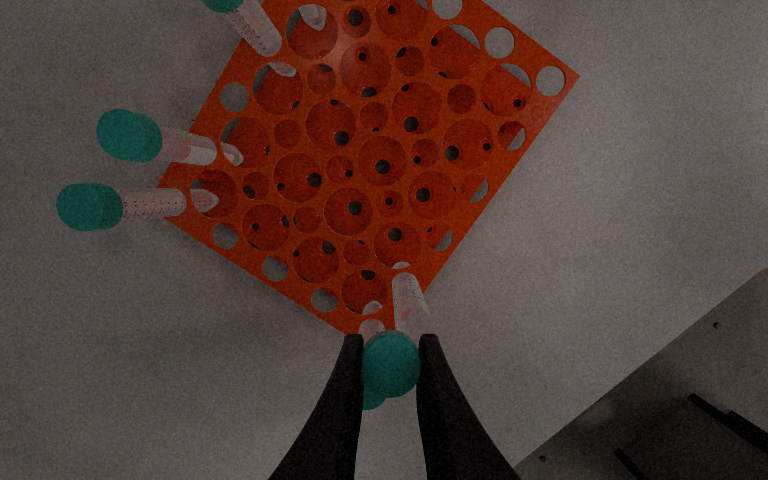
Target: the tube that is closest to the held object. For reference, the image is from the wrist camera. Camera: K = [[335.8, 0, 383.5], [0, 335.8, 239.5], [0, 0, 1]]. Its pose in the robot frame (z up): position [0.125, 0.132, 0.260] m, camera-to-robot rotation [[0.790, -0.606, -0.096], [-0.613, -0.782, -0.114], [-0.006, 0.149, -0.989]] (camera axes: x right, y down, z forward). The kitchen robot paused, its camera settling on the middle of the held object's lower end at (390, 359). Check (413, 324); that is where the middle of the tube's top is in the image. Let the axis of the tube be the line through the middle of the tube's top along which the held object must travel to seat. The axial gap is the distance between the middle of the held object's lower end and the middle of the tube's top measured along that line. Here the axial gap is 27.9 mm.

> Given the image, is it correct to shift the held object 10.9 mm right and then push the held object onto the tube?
Not yet. Tilt the held object's tail end 16.6° away from the camera, pivoting on its leading end. Then make that move, and guide it straight on.
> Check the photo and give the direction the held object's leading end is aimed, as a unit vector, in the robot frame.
[-0.17, -0.23, -0.96]
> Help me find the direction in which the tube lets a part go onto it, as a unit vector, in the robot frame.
[0.00, 0.00, -1.00]
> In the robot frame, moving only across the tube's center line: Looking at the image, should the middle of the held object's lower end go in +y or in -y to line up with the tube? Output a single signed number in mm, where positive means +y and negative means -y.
-5.2
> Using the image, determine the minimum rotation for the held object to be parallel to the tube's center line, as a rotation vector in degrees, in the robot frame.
[13, -10, 0]
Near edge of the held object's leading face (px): (386, 329)
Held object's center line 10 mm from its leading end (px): (390, 366)
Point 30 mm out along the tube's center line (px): (420, 358)
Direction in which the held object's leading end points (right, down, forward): [0.01, 0.14, 0.99]
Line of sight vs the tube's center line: 23.1°
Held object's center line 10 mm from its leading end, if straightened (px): (390, 374)
